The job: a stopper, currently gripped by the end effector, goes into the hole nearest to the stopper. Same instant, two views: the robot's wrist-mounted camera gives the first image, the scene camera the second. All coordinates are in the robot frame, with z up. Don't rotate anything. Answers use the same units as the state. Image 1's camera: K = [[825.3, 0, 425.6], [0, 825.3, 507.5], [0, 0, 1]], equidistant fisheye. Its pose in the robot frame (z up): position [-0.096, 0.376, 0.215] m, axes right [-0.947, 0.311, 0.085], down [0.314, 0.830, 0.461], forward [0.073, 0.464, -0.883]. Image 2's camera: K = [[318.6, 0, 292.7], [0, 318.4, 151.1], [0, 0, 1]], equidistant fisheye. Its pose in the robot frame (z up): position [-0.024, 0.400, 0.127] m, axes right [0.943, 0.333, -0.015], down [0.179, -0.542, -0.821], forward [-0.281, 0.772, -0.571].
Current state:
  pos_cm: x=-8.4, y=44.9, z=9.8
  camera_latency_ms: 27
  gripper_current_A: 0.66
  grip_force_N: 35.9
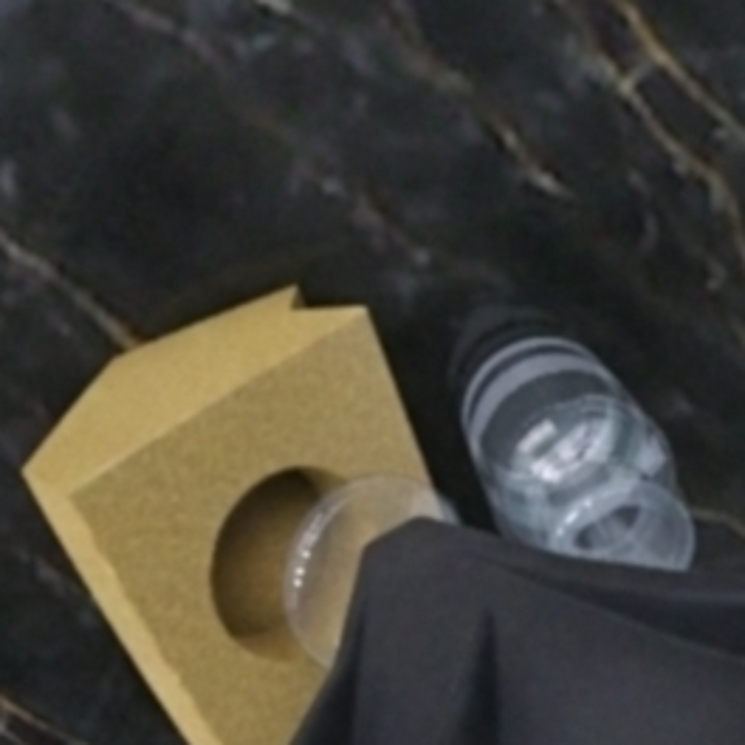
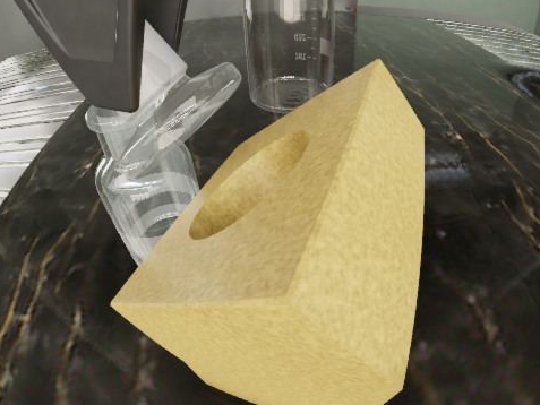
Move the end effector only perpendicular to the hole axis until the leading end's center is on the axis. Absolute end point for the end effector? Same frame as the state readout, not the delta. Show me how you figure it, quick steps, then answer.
Now at x=-8.4, y=44.9, z=9.8
Move by x=0.3, y=0.0, z=0.2
x: -8.4 + 0.3 = -8.1
y: 44.9 + 0.0 = 44.9
z: 9.8 + 0.2 = 10.0
=> x=-8.1, y=44.9, z=10.0
